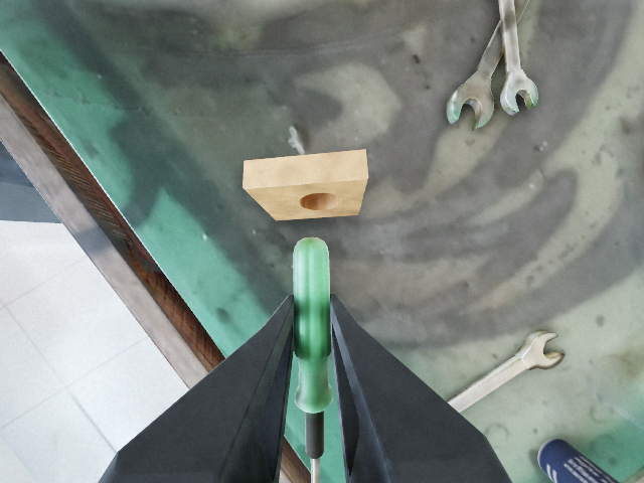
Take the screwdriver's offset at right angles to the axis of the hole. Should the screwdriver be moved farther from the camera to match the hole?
No
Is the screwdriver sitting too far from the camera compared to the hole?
Yes
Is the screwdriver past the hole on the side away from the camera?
Yes
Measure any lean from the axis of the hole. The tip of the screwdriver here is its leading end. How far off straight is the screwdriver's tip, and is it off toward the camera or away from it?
6°, toward the camera
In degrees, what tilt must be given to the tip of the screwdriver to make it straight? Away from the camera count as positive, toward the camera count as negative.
+6°
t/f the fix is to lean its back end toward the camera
true
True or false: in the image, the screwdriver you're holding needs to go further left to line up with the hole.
False
